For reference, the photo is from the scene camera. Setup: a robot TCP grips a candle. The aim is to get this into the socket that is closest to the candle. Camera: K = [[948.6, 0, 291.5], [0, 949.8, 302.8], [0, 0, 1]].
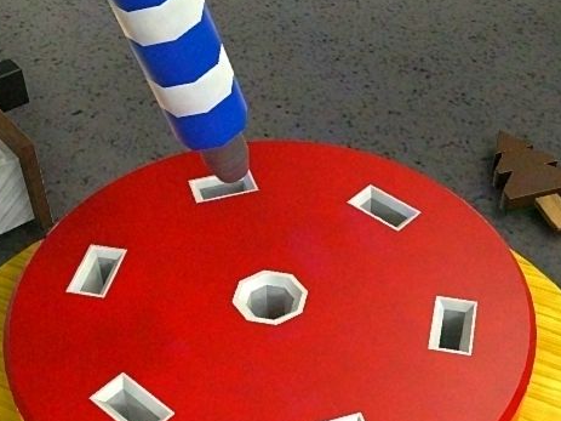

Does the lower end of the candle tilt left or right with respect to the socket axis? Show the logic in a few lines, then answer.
Lower end at (233, 172)
30 mm back along its center line: (172, 34)
If it were straight, that would be at (223, 17)
The difference has a component of 52.0 px left
At about 6.57 px/mm, that's 52.0 / 6.57 = 7.9 mm
Its rear end leans asin(7.9 / 30) = 15° that way, so its lower end points right
So: Right

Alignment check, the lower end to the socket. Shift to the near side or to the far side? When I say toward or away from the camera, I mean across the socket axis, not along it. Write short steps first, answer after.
Lower end at (233, 172), socket at (269, 296)
Gap along the axis ≈ 29.5 mm
Pushed straight in, it lands at (241, 289)
Its miss has a component of 9.0 px to the far side
Scale that way ≈ 3.63 px/mm
Offset = 9.0 / 3.63 = 2.5 mm
So: Near side

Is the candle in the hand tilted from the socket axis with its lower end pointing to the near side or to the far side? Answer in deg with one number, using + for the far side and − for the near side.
4
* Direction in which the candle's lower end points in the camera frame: [0.27, 0.59, 0.76]
